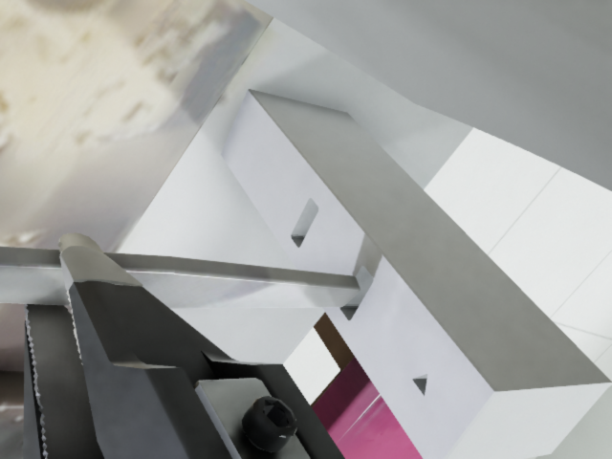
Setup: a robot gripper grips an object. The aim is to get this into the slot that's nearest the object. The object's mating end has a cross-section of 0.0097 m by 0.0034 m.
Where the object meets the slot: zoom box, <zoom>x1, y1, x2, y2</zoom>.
<zoom>200, 170, 410, 380</zoom>
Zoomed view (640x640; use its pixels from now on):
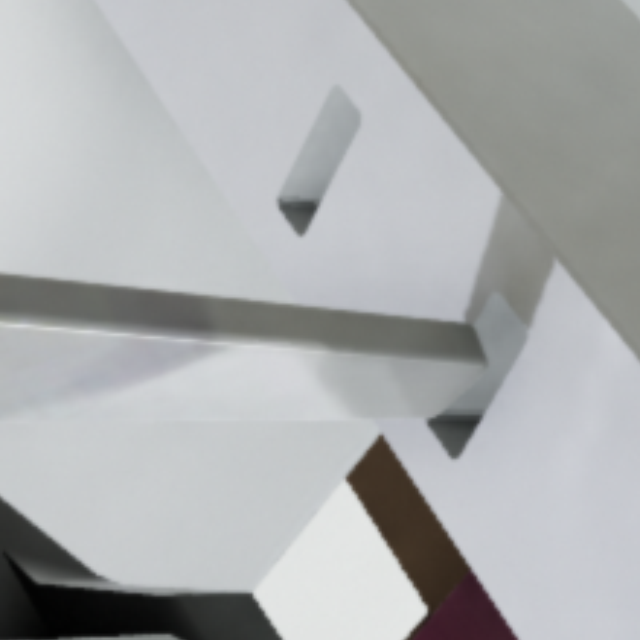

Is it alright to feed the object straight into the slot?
Not yet. Roll the object 16° anticlockwise, as seen from its back end. Then slide it straight in.
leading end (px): [458, 371]
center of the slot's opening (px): [475, 376]
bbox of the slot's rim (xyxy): [421, 287, 531, 464]
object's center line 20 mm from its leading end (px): [192, 358]
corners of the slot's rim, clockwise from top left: [495, 287], [531, 334], [455, 464], [421, 416]
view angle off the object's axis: 50°
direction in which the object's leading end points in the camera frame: [0.81, 0.09, 0.59]
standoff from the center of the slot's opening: 1.6 mm
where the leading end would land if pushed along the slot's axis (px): [477, 372]
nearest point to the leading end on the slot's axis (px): [456, 375]
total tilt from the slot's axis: 0°
